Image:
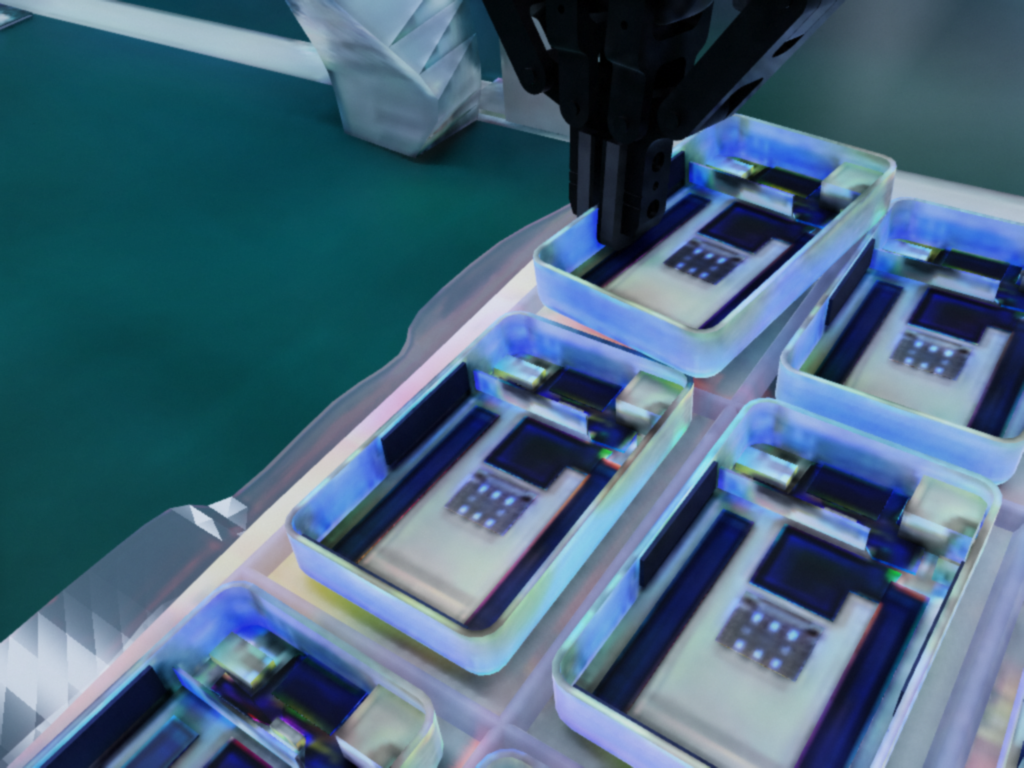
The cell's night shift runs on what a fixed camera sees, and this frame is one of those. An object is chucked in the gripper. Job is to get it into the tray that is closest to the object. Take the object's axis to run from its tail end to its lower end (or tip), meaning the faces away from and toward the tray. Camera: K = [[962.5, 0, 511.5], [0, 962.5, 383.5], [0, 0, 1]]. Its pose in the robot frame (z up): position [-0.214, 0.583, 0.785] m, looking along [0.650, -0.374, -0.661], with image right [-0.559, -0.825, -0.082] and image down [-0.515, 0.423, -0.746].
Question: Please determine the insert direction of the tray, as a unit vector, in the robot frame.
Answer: [0.00, 0.00, -1.00]
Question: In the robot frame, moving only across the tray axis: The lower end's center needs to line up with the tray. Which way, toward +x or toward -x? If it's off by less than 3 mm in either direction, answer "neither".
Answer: +x
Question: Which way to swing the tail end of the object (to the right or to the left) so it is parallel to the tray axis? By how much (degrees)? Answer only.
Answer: 2° right
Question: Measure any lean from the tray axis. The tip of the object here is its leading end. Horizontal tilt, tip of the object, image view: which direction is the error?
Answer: Right
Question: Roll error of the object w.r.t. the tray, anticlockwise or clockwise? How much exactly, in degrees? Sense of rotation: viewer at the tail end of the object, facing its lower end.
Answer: 9° clockwise
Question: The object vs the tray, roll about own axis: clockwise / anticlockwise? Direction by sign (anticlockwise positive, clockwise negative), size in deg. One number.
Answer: -9
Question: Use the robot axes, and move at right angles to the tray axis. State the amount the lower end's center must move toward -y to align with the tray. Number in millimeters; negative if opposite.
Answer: +10.5
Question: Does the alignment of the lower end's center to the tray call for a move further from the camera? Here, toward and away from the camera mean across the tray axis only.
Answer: Yes
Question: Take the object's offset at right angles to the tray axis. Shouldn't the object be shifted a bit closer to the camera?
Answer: No
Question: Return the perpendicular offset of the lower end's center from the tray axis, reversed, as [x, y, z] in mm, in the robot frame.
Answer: [19.6, -10.5, 0.0]
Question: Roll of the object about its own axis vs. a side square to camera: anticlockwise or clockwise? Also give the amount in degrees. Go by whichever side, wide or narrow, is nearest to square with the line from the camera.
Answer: 34° clockwise
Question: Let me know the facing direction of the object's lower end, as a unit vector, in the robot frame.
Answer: [-0.01, -0.05, -1.00]
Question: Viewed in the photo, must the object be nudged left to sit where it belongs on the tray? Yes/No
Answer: Yes
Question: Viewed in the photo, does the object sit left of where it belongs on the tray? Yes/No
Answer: No
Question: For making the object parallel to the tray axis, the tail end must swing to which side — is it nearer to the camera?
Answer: No
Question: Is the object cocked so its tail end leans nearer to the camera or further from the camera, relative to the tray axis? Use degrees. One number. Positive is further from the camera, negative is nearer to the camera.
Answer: -2
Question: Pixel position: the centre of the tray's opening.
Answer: [697, 263]
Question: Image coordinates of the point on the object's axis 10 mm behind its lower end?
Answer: [717, 230]
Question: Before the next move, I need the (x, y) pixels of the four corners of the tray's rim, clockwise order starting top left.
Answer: [509, 320], [672, 163], [869, 211], [731, 400]
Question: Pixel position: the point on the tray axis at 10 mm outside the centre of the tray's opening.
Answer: [698, 239]
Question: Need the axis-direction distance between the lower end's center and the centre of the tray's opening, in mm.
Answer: 17.9
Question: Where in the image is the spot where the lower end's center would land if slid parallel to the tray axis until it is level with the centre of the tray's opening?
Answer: [713, 300]
